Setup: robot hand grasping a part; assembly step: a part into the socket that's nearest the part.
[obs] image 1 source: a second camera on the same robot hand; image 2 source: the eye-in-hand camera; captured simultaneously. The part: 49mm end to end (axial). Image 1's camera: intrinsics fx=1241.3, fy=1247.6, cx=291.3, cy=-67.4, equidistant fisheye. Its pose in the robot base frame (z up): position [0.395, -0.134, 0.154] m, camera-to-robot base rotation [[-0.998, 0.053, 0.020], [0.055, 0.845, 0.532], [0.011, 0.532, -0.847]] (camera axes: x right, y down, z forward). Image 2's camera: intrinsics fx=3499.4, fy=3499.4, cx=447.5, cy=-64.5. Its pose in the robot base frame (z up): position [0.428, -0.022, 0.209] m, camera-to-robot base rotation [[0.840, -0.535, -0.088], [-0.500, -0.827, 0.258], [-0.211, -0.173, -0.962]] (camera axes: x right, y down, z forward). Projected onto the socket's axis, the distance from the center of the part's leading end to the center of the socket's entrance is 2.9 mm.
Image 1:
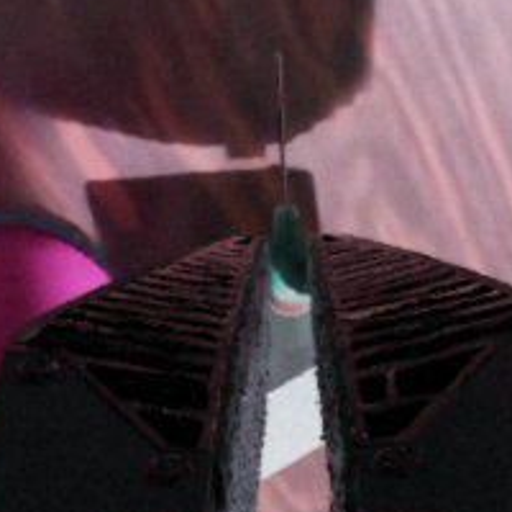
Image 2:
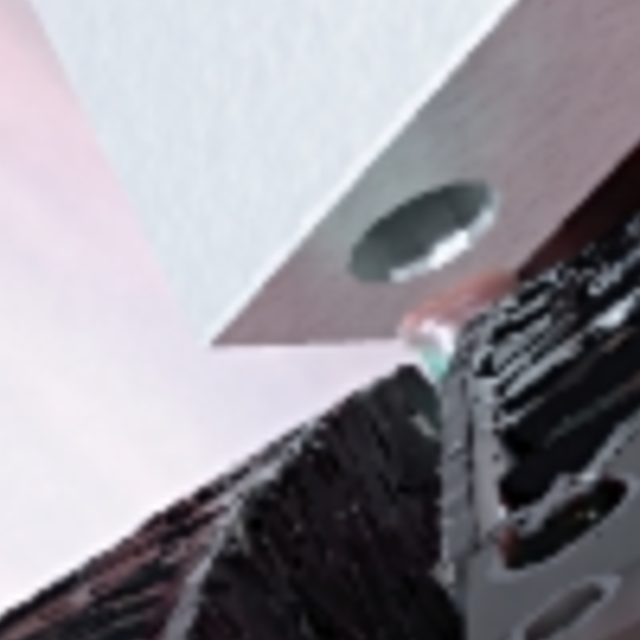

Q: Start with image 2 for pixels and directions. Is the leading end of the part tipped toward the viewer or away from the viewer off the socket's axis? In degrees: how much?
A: 12.1° toward
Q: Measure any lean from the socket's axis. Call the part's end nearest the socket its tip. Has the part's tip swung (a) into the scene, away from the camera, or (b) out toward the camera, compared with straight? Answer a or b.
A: b
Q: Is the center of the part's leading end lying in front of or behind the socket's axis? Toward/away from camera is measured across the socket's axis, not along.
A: behind
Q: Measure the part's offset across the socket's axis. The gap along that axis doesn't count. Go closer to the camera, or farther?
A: Closer.
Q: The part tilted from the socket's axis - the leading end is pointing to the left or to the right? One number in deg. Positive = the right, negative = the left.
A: -1.2
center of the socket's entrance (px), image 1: [288, 324]
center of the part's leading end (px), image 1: [291, 298]
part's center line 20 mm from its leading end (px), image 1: [285, 210]
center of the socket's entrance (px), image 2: [424, 233]
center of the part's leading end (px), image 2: [453, 301]
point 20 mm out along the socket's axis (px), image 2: [597, 555]
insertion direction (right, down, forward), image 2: [-0.43, -0.76, 0.49]
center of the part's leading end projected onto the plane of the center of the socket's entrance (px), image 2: [430, 257]
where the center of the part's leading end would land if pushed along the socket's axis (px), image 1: [292, 307]
